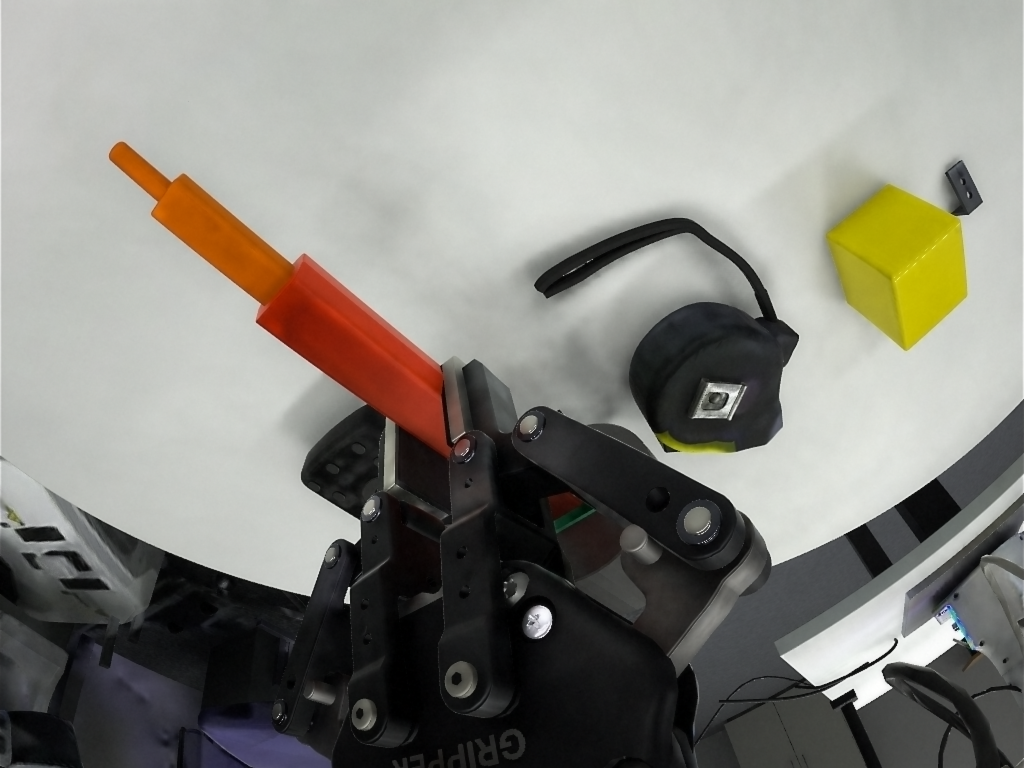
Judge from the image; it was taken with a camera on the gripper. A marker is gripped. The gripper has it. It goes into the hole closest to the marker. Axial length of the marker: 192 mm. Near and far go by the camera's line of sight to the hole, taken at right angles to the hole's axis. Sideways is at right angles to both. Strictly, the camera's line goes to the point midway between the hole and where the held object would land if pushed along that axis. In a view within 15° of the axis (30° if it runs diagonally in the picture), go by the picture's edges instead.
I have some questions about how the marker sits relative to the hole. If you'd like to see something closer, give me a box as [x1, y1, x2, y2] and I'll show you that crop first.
[500, 430, 620, 550]
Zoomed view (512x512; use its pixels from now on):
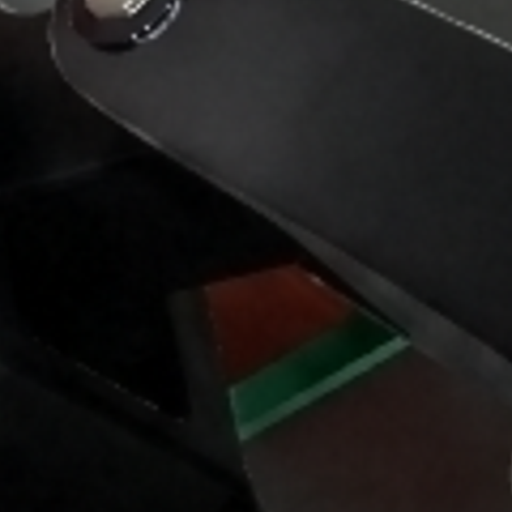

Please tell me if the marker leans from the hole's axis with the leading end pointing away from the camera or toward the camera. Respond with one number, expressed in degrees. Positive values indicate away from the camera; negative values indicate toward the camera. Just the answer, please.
3.9

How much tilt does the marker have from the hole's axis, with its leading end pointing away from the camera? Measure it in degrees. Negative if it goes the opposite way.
3.9

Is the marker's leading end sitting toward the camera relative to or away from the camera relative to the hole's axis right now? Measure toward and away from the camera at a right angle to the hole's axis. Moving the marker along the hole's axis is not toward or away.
away

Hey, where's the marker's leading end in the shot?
(258, 289)

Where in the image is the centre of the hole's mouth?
(299, 293)

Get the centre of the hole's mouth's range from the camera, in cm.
21.0 cm

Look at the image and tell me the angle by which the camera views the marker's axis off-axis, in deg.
41.1°

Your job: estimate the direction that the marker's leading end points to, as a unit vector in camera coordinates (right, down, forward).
[0.60, 0.53, 0.60]

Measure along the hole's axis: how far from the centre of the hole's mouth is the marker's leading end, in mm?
2.5 mm

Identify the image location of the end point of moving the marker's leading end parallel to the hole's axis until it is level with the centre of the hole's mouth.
(272, 300)
